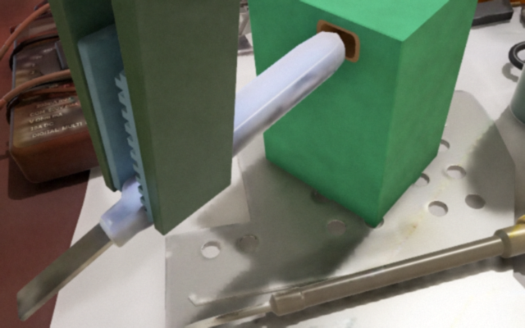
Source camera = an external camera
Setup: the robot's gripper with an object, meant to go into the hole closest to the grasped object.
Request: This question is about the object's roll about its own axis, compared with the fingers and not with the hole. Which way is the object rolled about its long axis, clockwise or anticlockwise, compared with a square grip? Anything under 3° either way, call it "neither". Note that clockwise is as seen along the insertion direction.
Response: anticlockwise
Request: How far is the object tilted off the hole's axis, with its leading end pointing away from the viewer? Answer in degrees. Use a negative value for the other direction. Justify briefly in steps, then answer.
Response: If it were straight, the object would be seen about 49° from end-on
It's seen about 50° from end-on
Its rear end leans 50 - 49 = 1° away from the viewer, so its leading end points toward the viewer
Final answer: -1
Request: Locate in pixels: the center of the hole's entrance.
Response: (337, 41)
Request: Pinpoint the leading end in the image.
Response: (337, 41)
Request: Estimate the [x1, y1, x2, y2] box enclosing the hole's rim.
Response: [320, 23, 355, 58]
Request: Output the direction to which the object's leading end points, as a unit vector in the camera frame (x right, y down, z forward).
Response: [0.68, -0.60, 0.42]
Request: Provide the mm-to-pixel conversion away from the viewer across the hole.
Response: 2.1
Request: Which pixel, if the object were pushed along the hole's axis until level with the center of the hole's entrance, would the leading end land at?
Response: (338, 40)
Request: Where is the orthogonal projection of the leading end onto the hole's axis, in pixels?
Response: (336, 42)
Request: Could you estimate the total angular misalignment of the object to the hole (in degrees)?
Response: 2°
